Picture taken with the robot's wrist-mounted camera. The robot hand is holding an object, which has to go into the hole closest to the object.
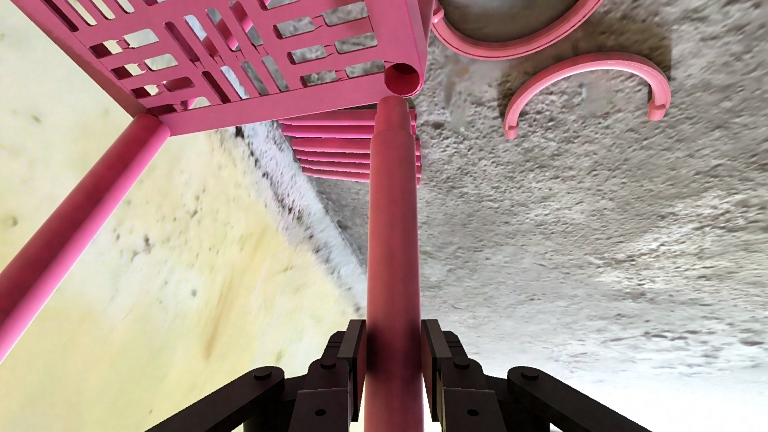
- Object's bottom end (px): (392, 106)
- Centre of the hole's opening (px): (401, 79)
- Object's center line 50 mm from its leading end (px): (393, 182)
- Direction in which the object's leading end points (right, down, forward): [0.01, -0.93, 0.37]
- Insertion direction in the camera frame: [0.15, -0.81, 0.57]
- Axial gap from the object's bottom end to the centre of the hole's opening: 16.3 mm
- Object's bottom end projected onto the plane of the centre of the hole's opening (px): (396, 89)
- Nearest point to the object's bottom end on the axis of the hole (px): (398, 96)
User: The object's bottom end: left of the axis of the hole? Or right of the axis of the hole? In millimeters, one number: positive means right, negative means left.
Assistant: -1.9
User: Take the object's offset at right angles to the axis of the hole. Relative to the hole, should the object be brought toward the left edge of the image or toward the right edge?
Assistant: It should be brought toward the right edge.
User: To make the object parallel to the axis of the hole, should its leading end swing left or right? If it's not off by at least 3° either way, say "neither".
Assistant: Right
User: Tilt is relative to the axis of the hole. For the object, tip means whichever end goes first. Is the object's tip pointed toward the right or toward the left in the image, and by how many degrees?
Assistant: Toward the left, 10°
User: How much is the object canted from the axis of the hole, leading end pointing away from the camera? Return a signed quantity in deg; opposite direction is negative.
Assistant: -12
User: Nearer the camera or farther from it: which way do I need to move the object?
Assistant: Nearer the camera.
